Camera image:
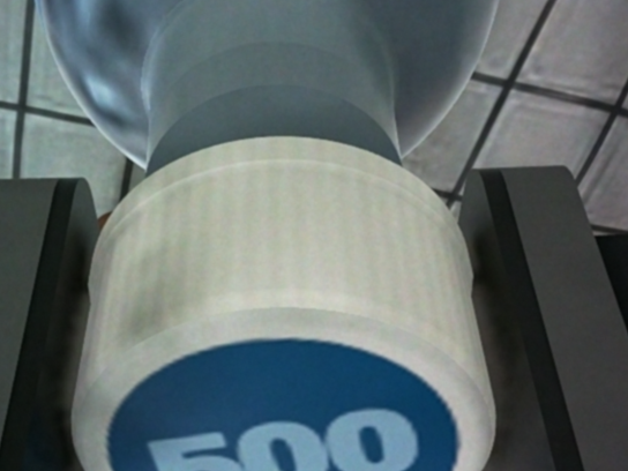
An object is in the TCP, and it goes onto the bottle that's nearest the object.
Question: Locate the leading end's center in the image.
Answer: [278, 289]
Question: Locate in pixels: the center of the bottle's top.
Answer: [273, 198]
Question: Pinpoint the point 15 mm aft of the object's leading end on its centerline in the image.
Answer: [281, 433]
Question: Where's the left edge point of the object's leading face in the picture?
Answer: [94, 294]
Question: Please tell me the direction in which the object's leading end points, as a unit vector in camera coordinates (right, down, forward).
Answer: [0.02, -0.71, 0.71]
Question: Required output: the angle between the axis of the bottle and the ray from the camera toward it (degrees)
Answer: 38°
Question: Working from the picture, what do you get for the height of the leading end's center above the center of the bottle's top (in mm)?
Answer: 15 mm
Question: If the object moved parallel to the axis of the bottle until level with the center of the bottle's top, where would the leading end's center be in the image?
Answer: [275, 181]
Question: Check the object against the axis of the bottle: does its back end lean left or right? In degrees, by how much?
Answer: Left, 1°
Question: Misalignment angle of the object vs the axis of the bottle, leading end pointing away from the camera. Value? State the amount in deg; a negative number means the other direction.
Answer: -1
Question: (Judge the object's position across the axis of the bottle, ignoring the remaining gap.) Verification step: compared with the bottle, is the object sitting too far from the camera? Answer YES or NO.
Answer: NO
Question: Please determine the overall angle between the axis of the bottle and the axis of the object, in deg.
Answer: 1°
